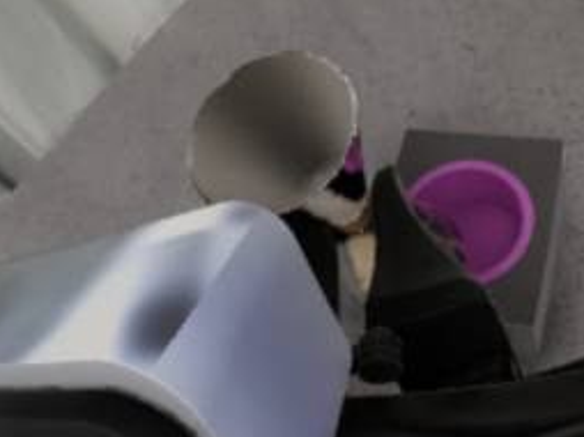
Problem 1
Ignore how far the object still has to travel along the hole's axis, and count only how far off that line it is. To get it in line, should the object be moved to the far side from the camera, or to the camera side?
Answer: To the far side from the camera, 15 mm.

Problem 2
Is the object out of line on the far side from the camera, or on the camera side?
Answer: On the camera side, 15 mm.

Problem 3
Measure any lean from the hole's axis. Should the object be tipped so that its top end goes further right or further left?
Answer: right

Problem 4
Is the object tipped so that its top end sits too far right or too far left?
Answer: left

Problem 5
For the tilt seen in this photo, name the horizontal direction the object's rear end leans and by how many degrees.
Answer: Left, 4°

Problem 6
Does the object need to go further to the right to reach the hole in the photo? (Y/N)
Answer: Y

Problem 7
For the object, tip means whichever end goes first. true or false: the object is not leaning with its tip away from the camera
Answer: false

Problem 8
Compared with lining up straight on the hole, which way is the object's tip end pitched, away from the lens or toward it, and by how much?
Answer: Away from the lens, 6°
